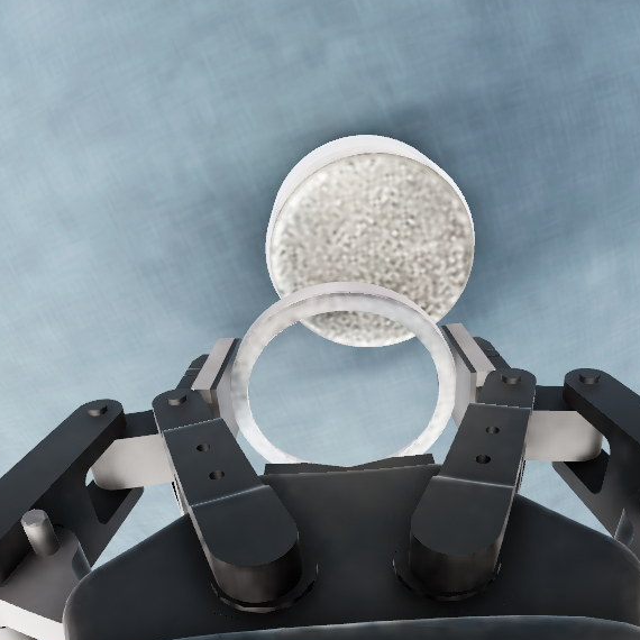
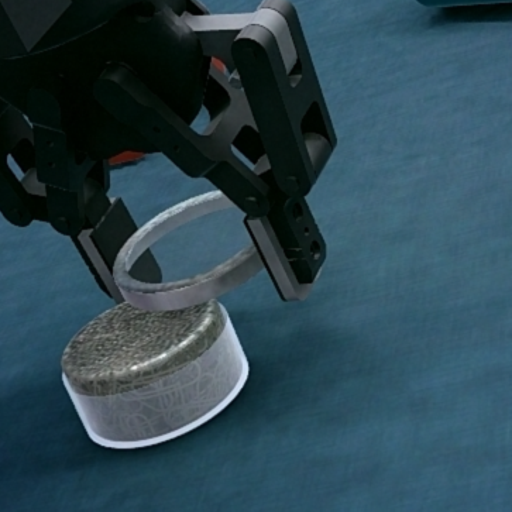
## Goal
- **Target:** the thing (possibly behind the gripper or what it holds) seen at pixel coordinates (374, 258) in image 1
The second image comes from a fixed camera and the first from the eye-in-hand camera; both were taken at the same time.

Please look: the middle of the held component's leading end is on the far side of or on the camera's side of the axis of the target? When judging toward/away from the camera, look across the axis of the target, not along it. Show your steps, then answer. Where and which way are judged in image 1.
Image 1: leading end at (343, 384), target at (374, 258)
Image 2: leading end at (204, 255), target at (138, 329)
Let g be the gap along the axis, d the offset away from image 1's camera, and s the offset to the right in image 1
s ≈ -14.5 mm
In image 1 it looks 31.3 mm out along the axis: 0.38 g + 0.92 d + 0.13 s = 31.3
In image 2 it looks 13.9 mm out along the axis: 0.91 g + 0.34 d + 0.23 s = 13.9
Solving: g = 6.5 mm, d = 33.4 mm
Answer: far side
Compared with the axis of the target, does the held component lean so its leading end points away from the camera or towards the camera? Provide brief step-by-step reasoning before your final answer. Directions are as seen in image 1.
If it were straight, the held component would be seen about 36° from end-on
It's seen about 31° from end-on
Its tail end leans 36 - 31 = 5° towards the camera, so its leading end points away from the camera
Answer: away
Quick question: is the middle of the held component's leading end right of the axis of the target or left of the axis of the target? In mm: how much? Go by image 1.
14.5 mm left
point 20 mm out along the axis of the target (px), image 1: (385, 290)
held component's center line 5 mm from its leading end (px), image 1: (343, 393)
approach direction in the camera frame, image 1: [0.01, -0.32, 0.95]
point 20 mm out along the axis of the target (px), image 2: (115, 279)
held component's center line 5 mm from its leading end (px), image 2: (198, 244)
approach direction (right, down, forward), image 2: [0.32, 0.86, 0.39]
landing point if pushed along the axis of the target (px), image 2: (211, 272)
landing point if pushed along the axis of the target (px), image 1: (342, 371)
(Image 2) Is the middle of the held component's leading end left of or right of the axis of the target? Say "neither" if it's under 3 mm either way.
right
